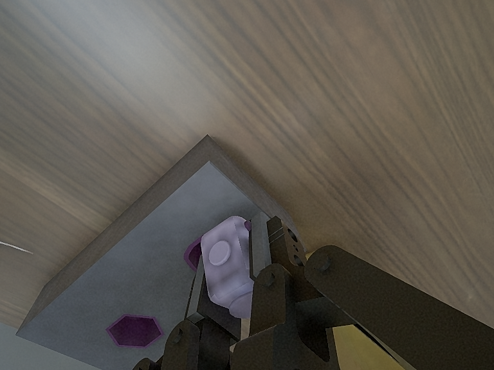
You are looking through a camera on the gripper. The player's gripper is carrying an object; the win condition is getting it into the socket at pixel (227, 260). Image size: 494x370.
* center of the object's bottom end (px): [237, 236]
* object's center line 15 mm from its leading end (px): [244, 263]
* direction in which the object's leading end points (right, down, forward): [-0.21, -0.65, 0.73]
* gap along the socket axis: 13.6 mm
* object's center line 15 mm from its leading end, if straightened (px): [242, 258]
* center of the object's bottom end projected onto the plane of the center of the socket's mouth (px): [234, 219]
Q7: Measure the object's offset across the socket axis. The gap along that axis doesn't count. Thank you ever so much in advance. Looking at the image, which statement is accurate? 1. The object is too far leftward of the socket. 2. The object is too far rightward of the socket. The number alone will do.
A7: 2
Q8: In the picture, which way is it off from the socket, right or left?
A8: right
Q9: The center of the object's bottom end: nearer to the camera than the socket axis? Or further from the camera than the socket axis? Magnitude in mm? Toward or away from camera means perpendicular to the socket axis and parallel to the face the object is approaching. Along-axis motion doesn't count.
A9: nearer, 26.0 mm
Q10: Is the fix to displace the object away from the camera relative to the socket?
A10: Yes
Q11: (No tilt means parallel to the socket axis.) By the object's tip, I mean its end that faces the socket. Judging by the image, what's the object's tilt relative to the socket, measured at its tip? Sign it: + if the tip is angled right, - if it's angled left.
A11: -3°
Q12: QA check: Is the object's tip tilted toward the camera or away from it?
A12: The tip is tilted 13° toward the camera.
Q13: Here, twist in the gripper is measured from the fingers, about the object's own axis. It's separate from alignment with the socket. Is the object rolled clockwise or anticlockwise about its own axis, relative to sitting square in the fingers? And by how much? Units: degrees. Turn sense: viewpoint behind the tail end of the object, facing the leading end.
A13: 0°
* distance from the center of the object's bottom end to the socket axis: 26.9 mm
